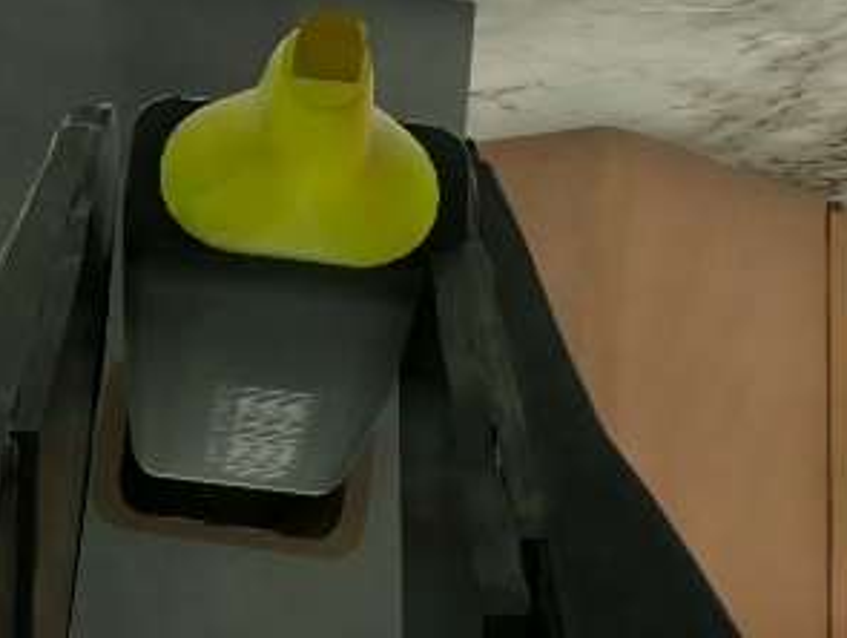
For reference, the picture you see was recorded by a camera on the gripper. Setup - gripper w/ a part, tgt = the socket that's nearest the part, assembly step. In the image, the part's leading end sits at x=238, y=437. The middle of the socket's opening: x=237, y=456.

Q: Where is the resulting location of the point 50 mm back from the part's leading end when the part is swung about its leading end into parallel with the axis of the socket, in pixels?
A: x=445, y=452

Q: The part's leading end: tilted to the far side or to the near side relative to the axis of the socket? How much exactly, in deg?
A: far side, 19°

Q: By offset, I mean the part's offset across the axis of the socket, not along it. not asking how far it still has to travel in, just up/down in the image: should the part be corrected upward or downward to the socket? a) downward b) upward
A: a

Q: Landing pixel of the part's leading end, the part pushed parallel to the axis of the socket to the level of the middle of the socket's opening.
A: x=209, y=435

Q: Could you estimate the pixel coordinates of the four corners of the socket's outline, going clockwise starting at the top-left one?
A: x=134, y=366, x=353, y=404, x=339, y=544, x=113, y=511

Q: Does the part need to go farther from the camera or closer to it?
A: Farther from the camera, by 3.9 mm.

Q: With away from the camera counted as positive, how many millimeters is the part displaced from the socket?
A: -3.9 mm

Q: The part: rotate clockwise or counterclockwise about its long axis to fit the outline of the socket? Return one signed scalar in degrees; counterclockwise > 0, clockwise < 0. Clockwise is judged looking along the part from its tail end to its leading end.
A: 1

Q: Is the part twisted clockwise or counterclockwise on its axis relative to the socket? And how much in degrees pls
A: clockwise, 1°

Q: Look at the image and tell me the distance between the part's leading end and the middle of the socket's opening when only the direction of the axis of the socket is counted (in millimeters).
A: 9.7 mm

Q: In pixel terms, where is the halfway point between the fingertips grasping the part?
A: x=293, y=132
